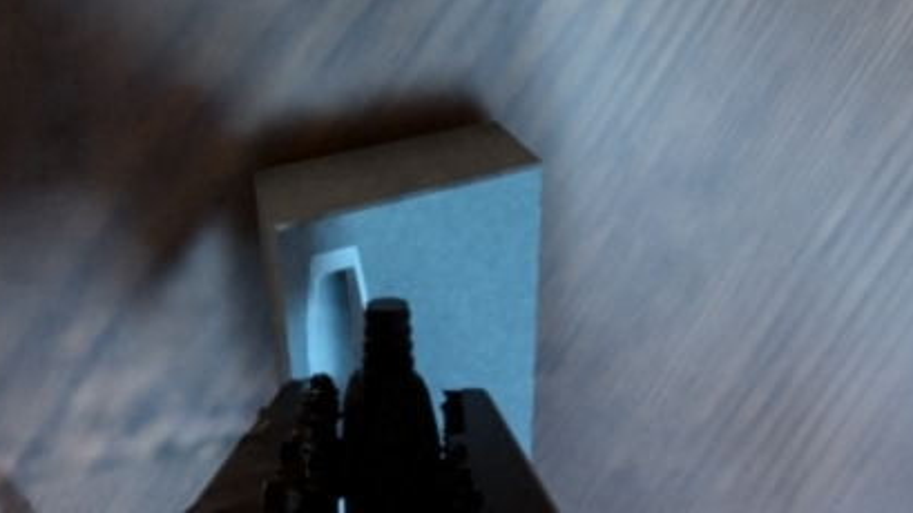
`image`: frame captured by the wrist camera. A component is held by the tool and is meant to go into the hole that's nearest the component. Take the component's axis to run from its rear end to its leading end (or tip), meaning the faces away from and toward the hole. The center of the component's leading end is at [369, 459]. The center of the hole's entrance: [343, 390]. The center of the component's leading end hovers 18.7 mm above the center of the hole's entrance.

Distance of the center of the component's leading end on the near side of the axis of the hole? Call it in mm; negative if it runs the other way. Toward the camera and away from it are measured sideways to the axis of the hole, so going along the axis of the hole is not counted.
7
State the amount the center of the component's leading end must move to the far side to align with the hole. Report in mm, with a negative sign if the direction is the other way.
7
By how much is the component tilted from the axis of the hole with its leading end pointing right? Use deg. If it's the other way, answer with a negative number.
-6
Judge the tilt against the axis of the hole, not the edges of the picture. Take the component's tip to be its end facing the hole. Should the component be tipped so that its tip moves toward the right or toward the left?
Its tip should move toward the right.
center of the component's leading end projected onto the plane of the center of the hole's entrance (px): [328, 356]
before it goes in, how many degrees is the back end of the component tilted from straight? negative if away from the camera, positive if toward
+20°
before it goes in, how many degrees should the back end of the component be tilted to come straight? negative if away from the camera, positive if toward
-20°
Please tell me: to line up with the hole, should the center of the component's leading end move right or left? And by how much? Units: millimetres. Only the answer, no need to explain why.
0 mm
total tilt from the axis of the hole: 21°
